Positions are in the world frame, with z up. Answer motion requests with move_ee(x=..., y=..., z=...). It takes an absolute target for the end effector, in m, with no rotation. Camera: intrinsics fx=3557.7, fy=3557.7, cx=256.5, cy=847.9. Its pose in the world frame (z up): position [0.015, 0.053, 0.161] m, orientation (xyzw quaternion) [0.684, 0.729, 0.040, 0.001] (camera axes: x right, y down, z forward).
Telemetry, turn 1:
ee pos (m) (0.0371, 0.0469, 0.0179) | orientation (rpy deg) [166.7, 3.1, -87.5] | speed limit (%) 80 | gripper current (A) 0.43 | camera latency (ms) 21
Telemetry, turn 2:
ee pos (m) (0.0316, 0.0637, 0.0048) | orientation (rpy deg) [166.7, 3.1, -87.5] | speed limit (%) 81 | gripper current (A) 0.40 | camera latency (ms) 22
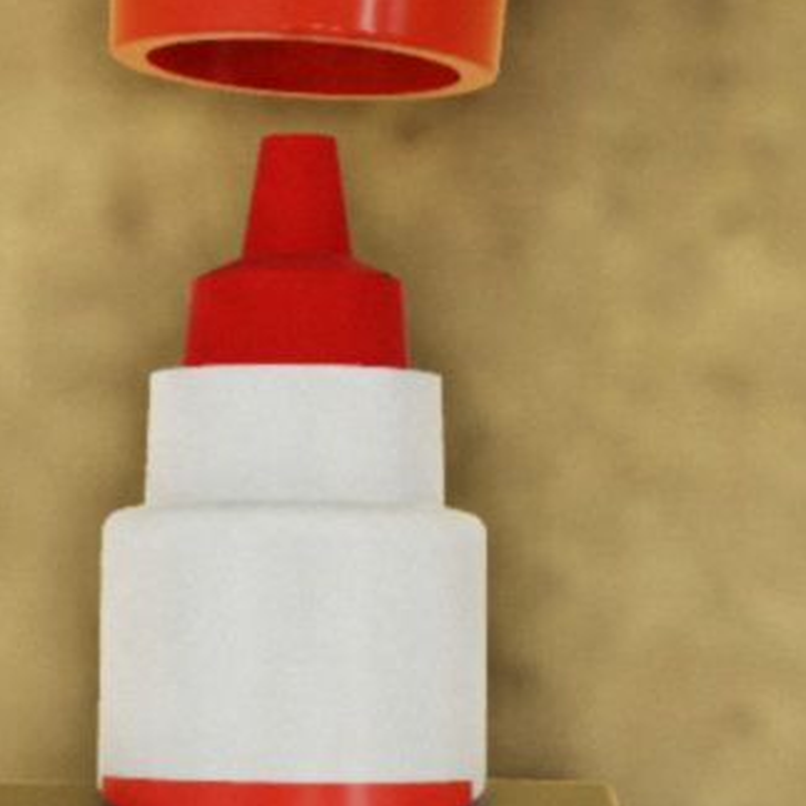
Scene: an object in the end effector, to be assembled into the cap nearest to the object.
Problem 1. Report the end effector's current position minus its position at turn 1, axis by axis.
(-0.0055, 0.0168, -0.0131)
